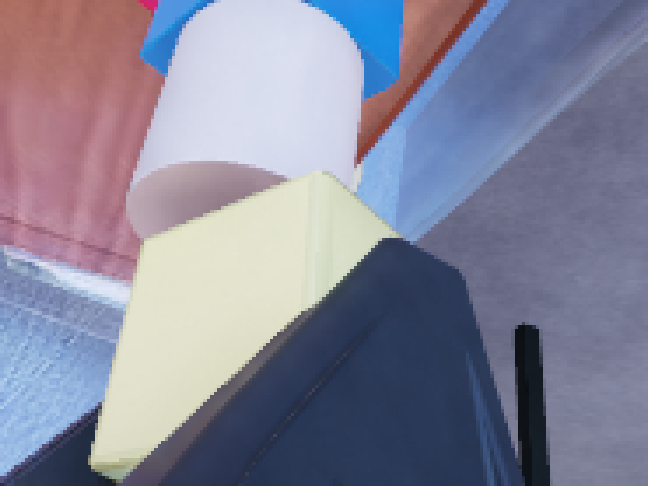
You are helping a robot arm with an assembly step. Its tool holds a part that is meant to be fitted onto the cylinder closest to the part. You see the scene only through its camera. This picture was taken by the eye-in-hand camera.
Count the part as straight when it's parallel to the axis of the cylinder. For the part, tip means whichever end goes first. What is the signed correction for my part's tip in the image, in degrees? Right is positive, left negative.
3°
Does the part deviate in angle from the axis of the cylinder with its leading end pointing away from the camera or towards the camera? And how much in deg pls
0 deg
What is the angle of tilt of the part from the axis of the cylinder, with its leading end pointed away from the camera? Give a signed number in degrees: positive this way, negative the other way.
0
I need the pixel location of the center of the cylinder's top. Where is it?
[233, 231]
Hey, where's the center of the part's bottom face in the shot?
[303, 265]
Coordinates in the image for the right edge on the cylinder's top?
[345, 251]
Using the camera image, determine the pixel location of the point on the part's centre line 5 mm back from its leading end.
[300, 301]
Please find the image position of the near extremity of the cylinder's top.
[240, 162]
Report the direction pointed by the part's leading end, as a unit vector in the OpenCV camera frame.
[0.13, -0.79, 0.60]
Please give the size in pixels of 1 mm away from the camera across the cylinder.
4.2
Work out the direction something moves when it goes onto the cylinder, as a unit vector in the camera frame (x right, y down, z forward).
[0.18, -0.78, 0.59]
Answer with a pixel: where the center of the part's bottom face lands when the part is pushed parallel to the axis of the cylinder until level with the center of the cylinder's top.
[307, 242]
